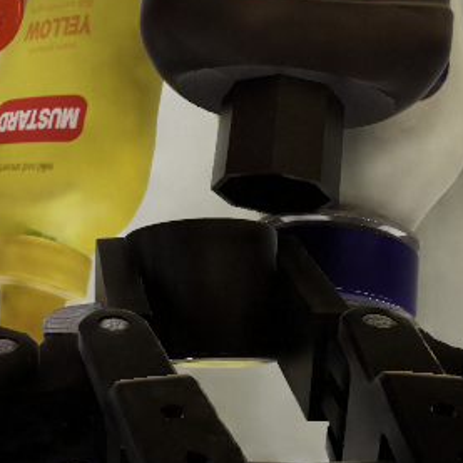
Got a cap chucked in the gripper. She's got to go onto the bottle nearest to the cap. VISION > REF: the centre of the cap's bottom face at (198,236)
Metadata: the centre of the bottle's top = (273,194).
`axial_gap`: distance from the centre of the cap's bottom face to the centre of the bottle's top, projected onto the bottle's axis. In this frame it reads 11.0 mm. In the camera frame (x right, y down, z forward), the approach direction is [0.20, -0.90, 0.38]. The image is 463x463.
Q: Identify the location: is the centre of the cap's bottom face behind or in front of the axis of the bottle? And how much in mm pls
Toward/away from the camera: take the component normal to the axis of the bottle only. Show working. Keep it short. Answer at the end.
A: Leading end at (198,236), bottle at (273,194)
Gap along the axis ≈ 11.0 mm
Pushed straight on, it lands at (205,188)
Its miss has a component of 1.7 px away from the viewer
Scale that way ≈ 1.64 px/mm
Offset = 1.7 / 1.64 = 1.0 mm
Answer: 1.0 mm behind
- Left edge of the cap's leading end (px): (124,240)
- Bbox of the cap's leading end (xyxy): [124, 216, 276, 251]
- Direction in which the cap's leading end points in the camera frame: [-0.01, -0.94, 0.35]
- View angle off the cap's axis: 77°
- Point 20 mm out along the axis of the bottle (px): (264,286)
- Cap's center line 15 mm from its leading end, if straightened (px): (189,305)
